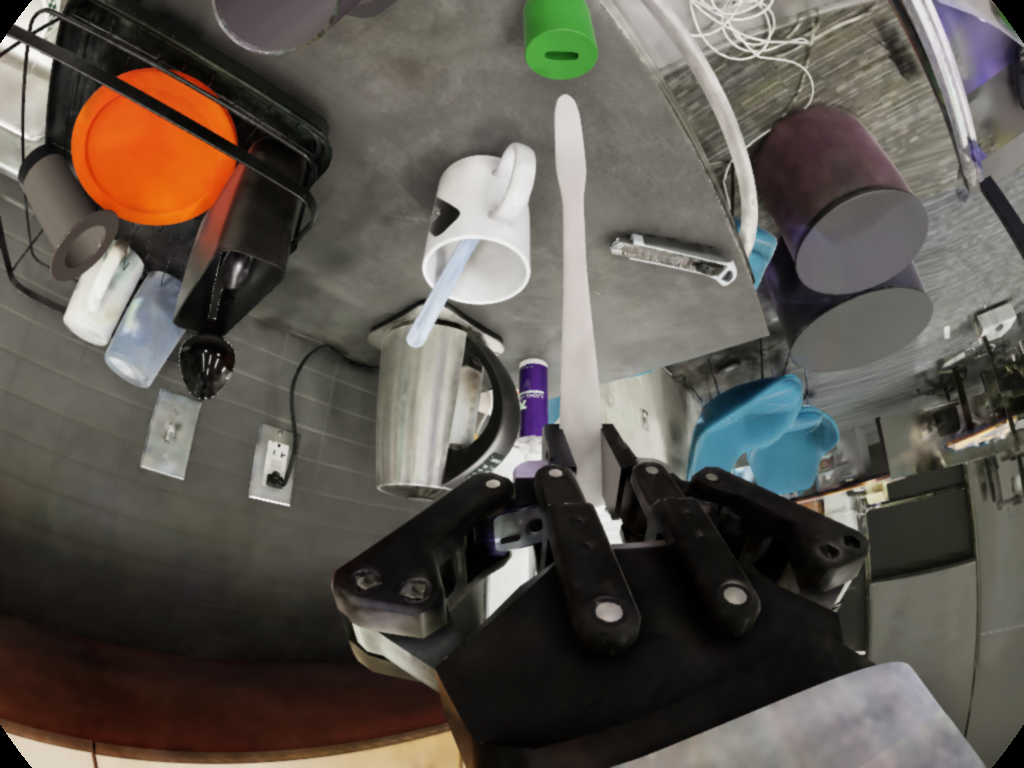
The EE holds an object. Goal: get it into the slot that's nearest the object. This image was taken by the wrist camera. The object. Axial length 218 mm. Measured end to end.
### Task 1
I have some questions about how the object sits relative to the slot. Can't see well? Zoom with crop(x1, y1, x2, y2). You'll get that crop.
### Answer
crop(490, 0, 620, 130)
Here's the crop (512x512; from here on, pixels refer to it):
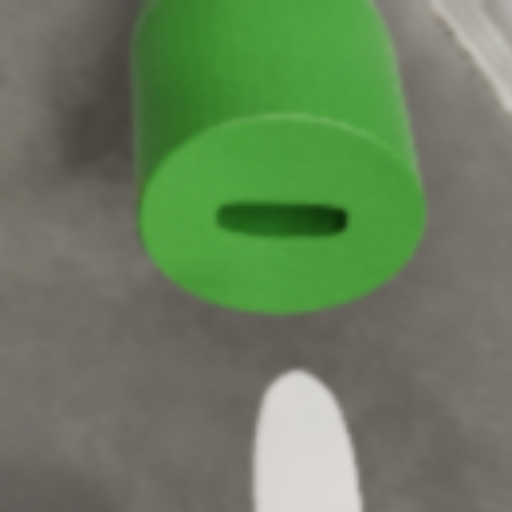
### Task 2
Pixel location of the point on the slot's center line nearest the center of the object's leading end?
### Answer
[296, 356]
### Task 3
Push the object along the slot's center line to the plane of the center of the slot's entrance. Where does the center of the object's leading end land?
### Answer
[283, 239]
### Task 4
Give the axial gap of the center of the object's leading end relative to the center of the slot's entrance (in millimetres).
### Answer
32 mm
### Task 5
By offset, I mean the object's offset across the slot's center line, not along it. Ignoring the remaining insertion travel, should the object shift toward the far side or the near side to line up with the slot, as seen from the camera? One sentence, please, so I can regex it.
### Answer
It should shift toward the near side.
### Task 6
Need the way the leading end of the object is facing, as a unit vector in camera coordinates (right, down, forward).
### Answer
[0.02, -0.97, 0.24]
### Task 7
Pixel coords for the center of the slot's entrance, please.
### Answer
[281, 220]
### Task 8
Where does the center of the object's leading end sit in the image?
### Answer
[297, 375]
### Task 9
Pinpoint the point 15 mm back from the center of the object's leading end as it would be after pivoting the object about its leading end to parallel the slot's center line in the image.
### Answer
[304, 447]
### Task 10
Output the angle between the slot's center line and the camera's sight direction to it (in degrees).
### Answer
41°
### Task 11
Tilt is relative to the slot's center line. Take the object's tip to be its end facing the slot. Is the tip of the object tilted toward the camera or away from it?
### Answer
away
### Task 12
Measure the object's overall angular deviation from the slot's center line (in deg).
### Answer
9°
